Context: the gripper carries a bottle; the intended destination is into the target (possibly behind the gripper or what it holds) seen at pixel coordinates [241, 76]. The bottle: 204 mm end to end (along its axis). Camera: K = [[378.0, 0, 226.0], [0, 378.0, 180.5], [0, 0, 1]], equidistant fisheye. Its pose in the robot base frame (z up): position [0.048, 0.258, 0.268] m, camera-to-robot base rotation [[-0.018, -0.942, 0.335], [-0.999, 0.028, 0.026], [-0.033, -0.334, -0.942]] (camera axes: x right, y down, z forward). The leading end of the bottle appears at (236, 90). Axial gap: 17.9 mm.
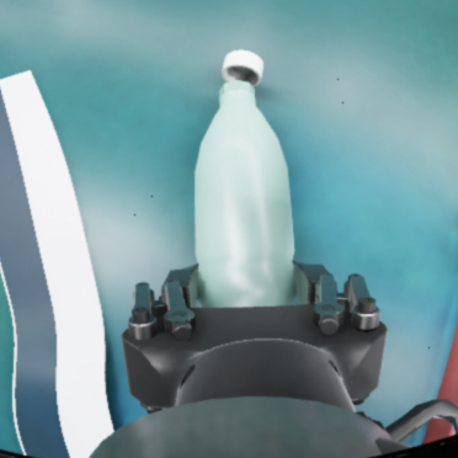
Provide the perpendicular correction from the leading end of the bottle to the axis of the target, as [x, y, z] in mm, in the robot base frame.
[0.0, -0.1, -8.3]
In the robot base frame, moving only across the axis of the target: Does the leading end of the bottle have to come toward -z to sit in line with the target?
yes
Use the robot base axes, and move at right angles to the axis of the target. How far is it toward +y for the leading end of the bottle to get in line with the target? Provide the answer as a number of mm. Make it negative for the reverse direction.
0
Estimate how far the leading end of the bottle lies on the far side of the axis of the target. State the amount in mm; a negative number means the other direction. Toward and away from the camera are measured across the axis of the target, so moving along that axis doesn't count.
-8
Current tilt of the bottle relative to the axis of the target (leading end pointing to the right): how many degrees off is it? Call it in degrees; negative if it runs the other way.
-12.6
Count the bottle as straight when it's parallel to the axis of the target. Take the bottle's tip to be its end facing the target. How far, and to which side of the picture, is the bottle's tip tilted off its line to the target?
12.6° to the left
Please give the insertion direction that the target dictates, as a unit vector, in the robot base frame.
[0.98, -0.21, 0.00]
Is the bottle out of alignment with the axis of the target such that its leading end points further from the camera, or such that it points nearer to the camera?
further
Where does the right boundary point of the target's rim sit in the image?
(258, 80)
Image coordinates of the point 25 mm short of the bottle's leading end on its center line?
(238, 120)
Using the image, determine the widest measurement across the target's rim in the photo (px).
34
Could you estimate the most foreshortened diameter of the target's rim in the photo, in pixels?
19
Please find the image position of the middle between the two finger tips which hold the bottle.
(245, 266)
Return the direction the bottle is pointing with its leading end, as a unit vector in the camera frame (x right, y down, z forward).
[-0.03, -0.94, 0.34]
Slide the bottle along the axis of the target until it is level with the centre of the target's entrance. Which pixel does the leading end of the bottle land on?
(241, 70)
